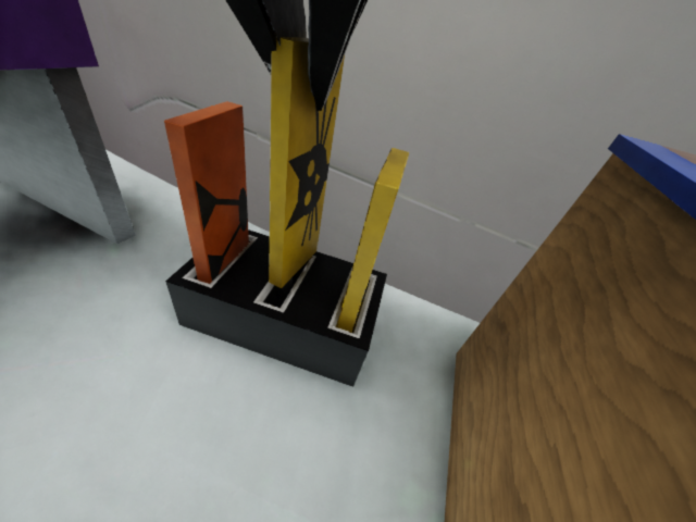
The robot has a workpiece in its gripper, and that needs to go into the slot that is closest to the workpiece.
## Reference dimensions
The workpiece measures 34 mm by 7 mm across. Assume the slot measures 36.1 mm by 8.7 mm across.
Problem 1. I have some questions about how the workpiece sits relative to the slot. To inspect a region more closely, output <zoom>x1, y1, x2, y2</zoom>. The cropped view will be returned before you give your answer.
<zoom>140, 30, 450, 340</zoom>
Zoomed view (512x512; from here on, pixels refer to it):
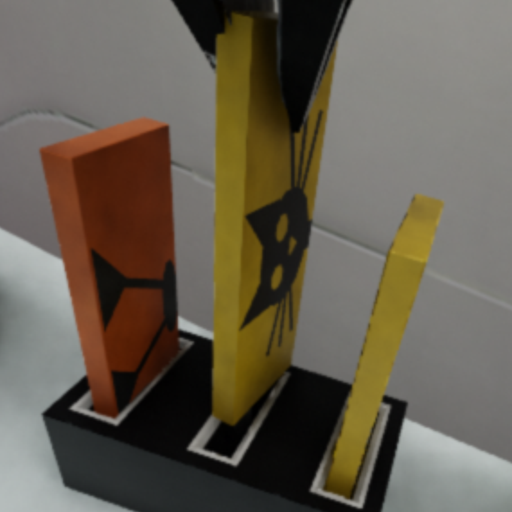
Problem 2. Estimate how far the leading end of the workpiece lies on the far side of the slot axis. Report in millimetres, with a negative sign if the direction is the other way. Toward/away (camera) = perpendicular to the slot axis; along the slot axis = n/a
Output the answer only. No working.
7.6
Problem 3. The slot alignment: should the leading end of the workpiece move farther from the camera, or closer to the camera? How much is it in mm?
7.6 mm closer
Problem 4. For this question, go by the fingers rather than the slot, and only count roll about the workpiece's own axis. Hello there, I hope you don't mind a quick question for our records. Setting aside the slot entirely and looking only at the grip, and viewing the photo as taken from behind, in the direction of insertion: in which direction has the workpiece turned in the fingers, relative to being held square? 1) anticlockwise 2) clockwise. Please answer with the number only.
2
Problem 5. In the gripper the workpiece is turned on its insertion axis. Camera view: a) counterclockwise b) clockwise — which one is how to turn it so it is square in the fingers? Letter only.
a
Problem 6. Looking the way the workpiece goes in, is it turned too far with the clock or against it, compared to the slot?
With it
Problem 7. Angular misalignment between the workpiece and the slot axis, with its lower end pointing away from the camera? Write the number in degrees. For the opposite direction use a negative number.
-1
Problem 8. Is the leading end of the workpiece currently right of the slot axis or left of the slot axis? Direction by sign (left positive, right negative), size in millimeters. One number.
-2.7
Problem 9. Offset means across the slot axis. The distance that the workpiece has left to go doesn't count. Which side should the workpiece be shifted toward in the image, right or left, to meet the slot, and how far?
Left, 2.7 mm
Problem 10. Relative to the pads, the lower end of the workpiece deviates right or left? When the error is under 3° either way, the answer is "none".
none
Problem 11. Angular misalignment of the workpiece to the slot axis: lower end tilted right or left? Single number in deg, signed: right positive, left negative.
0
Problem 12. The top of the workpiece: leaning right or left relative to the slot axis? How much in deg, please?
0°
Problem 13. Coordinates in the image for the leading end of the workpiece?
(255, 388)
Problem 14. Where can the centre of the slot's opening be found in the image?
(244, 407)
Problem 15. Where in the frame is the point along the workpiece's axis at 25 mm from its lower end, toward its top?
(260, 320)
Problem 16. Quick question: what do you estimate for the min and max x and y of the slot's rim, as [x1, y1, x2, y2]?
[196, 365, 283, 459]
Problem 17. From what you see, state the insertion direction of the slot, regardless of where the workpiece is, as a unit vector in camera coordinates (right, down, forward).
[-0.18, 0.75, 0.64]
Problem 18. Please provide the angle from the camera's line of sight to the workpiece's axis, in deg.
48
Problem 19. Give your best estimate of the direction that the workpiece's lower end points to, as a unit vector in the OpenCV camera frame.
[-0.18, 0.76, 0.63]
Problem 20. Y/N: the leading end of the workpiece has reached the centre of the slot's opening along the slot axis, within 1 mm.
yes
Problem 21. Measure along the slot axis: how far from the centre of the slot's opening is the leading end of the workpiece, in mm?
0.6 mm
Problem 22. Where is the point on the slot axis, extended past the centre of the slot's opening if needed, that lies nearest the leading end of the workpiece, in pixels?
(244, 405)
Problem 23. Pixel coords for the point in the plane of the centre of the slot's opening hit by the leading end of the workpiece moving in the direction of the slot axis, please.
(254, 390)
